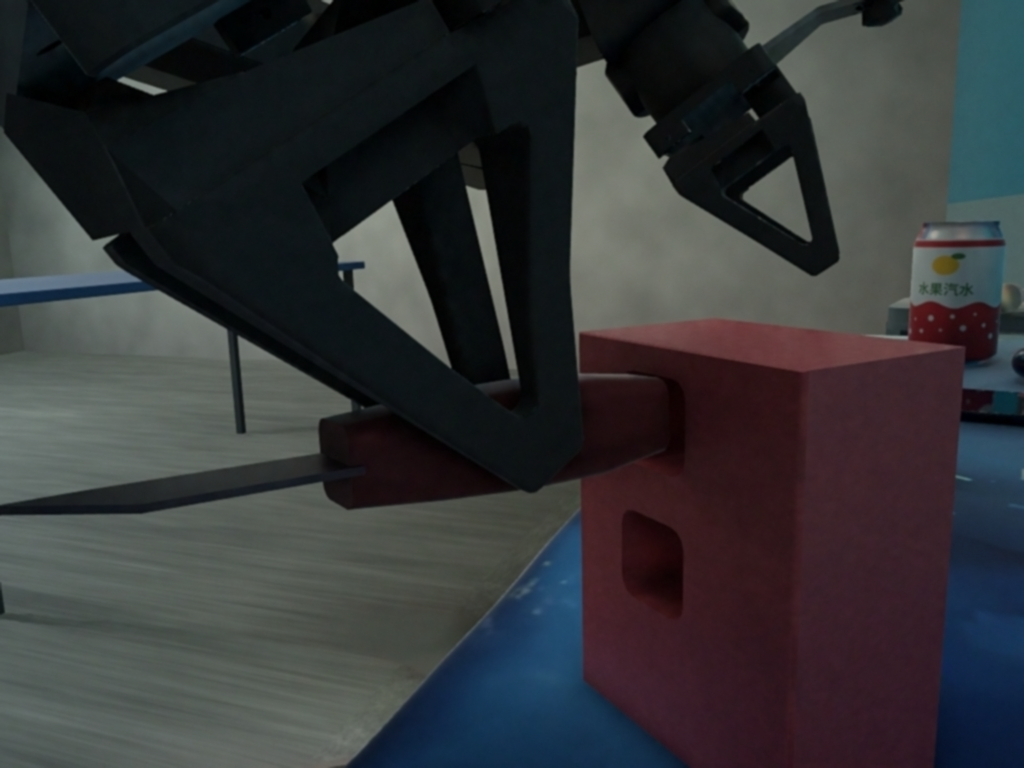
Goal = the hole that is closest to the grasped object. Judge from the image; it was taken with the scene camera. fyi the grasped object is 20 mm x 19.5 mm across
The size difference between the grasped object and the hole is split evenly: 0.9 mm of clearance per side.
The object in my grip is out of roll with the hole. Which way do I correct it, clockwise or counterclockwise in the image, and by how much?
Clockwise, by 4°.

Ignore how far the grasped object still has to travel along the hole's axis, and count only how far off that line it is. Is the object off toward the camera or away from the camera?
toward the camera

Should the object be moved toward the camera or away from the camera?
away from the camera

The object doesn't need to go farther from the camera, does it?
Yes, it does.

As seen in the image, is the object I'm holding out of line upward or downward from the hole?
upward

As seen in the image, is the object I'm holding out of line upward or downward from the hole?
upward

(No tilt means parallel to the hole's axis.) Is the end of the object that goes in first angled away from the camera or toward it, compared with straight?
away

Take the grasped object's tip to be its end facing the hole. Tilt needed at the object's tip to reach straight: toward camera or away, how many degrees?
Toward, 3°

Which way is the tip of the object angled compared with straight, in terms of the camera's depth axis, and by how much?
Away from the camera, 3°
